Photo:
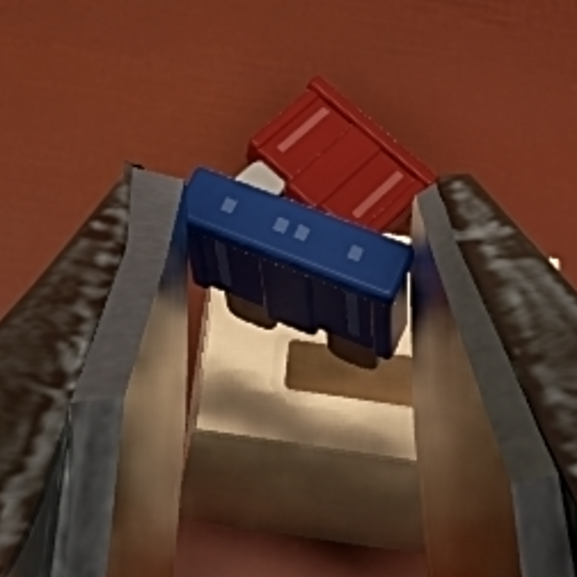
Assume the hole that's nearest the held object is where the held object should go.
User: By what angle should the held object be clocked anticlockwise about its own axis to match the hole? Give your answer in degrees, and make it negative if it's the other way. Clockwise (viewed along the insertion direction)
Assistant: 19
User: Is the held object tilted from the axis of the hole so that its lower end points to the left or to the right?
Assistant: Right
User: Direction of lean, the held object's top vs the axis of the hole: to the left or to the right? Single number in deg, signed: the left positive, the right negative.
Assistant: 10
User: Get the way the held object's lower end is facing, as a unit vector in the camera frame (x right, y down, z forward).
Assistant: [0.05, 0.65, 0.76]
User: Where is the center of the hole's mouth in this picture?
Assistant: [386, 377]
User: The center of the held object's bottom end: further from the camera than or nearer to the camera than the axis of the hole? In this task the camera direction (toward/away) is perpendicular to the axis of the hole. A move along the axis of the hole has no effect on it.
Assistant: Nearer
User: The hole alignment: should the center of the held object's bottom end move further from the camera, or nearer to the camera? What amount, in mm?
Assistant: 7.3 mm further
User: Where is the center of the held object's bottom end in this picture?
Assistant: [303, 341]
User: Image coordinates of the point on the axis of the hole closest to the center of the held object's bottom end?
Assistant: [415, 301]
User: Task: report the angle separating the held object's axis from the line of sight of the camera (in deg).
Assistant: 26
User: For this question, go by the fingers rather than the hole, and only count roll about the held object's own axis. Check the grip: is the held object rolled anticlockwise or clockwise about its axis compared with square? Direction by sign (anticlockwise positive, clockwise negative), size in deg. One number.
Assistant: -25
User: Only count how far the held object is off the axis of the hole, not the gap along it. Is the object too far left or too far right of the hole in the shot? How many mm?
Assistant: Left, 8.2 mm
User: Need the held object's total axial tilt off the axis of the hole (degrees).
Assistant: 10
